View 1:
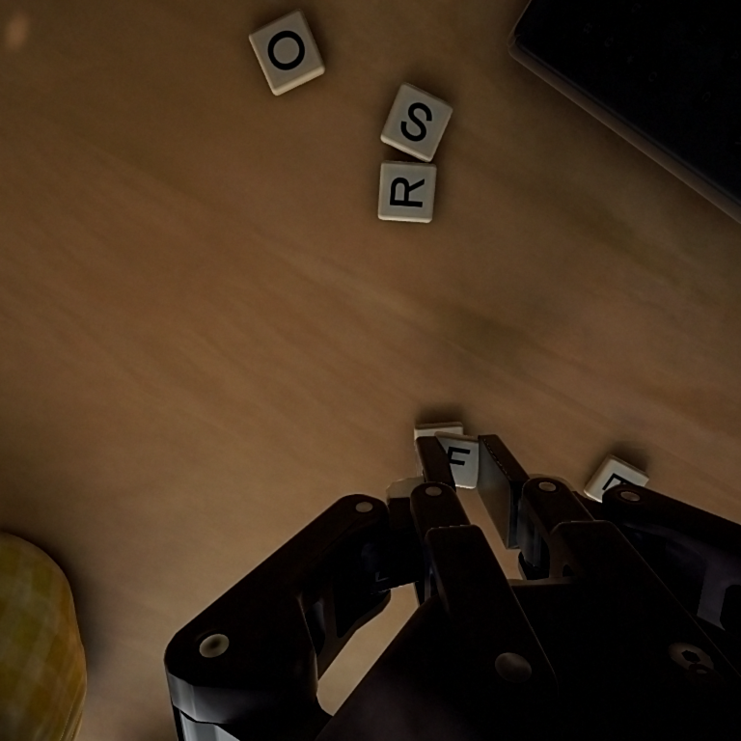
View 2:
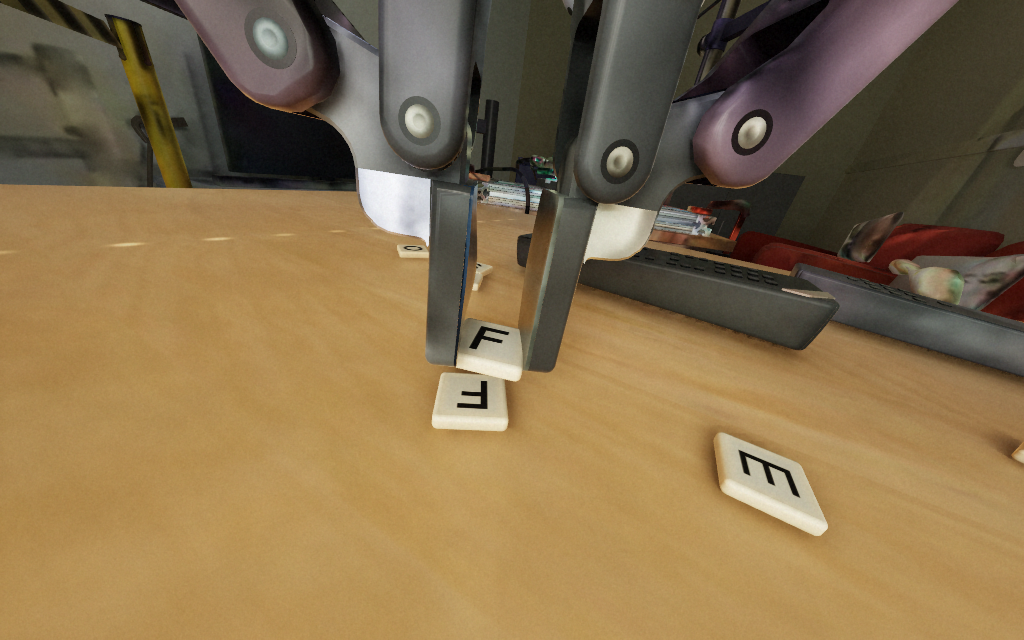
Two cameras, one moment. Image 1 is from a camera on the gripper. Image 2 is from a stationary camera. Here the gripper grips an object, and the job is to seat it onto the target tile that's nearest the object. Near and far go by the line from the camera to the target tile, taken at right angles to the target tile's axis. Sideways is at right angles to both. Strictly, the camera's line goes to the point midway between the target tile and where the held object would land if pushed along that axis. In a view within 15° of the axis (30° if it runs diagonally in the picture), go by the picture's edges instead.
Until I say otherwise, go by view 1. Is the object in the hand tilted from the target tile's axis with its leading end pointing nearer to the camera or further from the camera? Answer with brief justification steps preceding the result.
Leading end at [454, 457]
10 mm back along its center line: [460, 470]
If it were straight, that would be at [459, 469]
The difference has a component of 0.9 px further from the camera
At about 2.7 px/mm, that's 0.9 / 2.7 = 0.3 mm
Its back end leans asin(0.3 / 10) = 2° that way, so its leading end points nearer to the camera
Answer: nearer
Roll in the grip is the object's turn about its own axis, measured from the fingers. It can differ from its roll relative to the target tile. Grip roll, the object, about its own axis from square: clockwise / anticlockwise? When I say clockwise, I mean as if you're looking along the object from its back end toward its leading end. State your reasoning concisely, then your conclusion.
Across its leading end, its midline runs from [428, 453] to [479, 461]
Square in the fingers, that would run from [428, 458] to [480, 456]
So it's rolled about 12° clockwise
Answer: clockwise
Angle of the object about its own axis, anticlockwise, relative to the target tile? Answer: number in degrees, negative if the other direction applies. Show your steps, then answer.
Across its leading end, its midline runs from [428, 453] to [479, 461]
Matched to the target tile, that would run from [428, 459] to [480, 455]
So it's rolled about 15° clockwise
Answer: -15
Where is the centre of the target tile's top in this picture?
[440, 449]
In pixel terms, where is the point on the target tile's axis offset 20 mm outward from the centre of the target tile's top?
[449, 472]
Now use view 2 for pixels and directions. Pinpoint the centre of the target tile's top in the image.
[472, 393]
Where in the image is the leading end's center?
[489, 353]
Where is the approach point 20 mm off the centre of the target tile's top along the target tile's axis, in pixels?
[479, 328]
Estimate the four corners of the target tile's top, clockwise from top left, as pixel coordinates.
[441, 369], [505, 374], [509, 421], [430, 418]
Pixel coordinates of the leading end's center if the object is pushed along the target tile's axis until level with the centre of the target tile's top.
[484, 390]
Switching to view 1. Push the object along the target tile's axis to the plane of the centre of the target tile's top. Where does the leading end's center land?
[448, 444]
